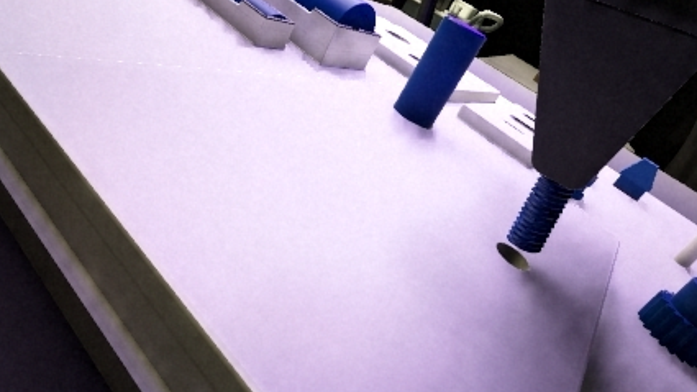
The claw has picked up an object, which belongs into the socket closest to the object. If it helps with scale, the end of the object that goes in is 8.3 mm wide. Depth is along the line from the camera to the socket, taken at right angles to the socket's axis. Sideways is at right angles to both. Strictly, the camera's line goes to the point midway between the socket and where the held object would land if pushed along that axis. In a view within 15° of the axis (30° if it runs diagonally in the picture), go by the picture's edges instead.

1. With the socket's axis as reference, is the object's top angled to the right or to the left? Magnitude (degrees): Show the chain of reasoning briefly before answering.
Leading end at (523, 244)
10 mm back along its center line: (542, 207)
If it were straight, that would be at (549, 212)
The difference has a component of 7.7 px to the left
At about 4.69 px/mm, that's 7.7 / 4.69 = 1.6 mm
Its top leans asin(1.6 / 10) = 9° that way, so its leading end points to the right
=> 9° left

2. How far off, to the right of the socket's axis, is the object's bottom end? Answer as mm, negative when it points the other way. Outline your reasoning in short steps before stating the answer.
Leading end at (523, 244), socket at (513, 256)
Gap along the axis ≈ 3.9 mm
Pushed straight in, it lands at (513, 255)
Its miss has a component of 0.1 px to the right
Scale that way ≈ 4.48 px/mm
Offset = 0.1 / 4.48 = 0.0 mm
=> 0.0

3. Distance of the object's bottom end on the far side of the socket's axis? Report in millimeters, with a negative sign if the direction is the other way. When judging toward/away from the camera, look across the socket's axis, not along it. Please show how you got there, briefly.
Leading end at (523, 244), socket at (513, 256)
Gap along the axis ≈ 3.9 mm
Pushed straight in, it lands at (513, 255)
Its miss has a component of 0.3 px further from the camera
Scale that way ≈ 1.62 px/mm
Offset = 0.3 / 1.62 = 0.2 mm
=> 0.2
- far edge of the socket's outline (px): (517, 250)
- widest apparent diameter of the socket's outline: 40 px
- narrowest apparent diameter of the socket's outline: 15 px
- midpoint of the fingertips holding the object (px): (557, 172)
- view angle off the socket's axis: 67°
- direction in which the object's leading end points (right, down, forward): [-0.34, 0.88, 0.33]
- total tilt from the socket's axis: 9°
